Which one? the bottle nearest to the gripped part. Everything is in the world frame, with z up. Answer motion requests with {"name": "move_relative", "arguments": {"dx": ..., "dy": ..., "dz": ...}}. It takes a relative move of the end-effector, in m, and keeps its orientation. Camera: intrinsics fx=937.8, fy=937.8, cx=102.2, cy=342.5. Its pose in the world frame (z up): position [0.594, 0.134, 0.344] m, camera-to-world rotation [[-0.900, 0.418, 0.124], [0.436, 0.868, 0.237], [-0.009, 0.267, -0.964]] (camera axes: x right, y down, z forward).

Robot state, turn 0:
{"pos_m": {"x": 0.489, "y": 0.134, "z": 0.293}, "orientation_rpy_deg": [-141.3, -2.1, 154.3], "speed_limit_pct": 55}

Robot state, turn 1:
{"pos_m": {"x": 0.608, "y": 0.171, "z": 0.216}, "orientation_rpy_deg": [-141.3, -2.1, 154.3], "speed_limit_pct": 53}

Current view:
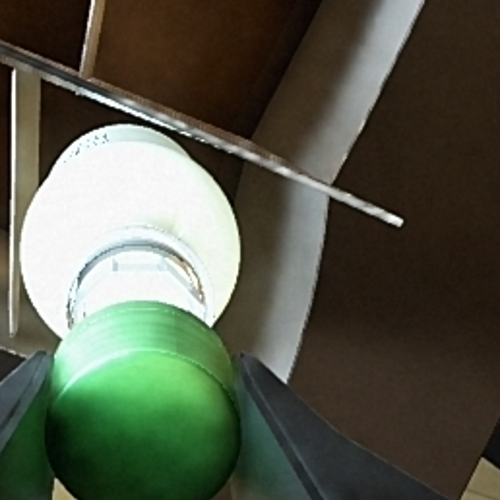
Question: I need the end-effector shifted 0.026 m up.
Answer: {"name": "move_relative", "arguments": {"dx": 0.000, "dy": 0.000, "dz": 0.026}}

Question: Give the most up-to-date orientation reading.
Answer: [-141.3, -2.1, 154.3]

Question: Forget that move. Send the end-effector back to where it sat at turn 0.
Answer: {"name": "move_relative", "arguments": {"dx": -0.119, "dy": -0.037, "dz": 0.077}}
